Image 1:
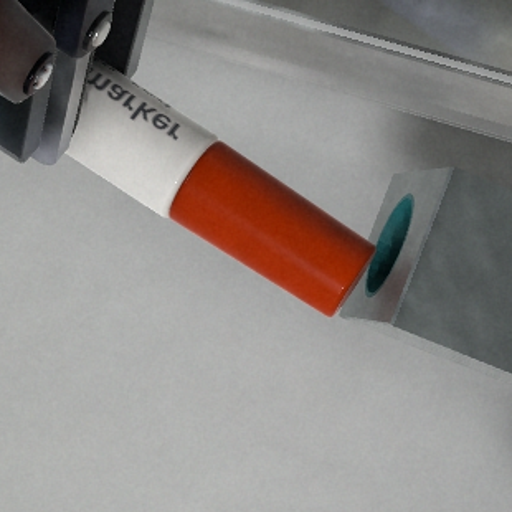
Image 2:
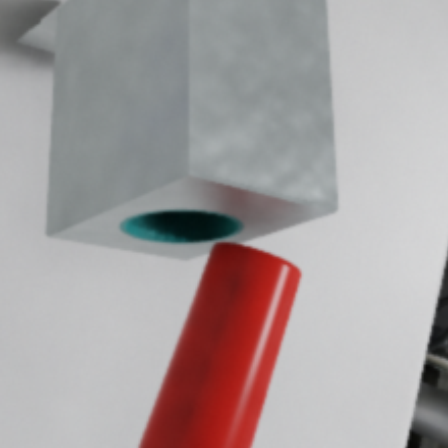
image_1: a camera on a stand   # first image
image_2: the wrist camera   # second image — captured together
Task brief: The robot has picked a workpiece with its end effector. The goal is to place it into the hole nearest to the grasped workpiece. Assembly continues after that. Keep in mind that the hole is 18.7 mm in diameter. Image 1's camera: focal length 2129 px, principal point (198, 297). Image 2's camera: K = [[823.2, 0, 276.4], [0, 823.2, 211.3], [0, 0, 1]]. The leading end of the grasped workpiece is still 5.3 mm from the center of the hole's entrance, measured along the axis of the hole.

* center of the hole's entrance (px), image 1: (389, 245)
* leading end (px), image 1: (354, 283)
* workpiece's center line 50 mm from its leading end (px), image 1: (124, 133)
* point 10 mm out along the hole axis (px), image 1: (339, 225)
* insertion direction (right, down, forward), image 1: [0.92, 0.36, 0.16]
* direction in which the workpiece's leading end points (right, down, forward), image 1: [0.83, 0.55, -0.12]
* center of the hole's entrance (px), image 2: (182, 227)
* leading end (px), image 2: (258, 257)
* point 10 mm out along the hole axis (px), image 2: (182, 286)
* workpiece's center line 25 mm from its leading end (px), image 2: (209, 405)
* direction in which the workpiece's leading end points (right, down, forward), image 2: [0.30, -0.92, 0.23]
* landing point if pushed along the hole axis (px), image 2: (257, 226)
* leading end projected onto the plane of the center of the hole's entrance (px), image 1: (381, 294)
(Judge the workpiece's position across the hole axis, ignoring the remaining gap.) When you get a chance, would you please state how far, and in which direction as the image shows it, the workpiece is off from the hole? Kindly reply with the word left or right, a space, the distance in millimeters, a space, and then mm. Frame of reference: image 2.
right 12 mm
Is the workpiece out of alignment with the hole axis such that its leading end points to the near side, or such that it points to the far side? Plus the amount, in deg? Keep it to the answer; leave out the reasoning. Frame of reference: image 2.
near side, 4°
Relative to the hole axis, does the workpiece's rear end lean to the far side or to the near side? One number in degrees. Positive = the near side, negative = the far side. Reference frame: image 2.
-4
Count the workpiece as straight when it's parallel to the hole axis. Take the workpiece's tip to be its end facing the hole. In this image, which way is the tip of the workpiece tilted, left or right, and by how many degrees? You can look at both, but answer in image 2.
Right, 19 degrees
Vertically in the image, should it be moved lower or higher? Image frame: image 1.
Higher
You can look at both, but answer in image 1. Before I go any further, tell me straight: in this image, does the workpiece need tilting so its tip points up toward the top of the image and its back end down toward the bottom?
Yes
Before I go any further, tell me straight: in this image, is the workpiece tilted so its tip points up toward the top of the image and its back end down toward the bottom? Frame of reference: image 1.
No
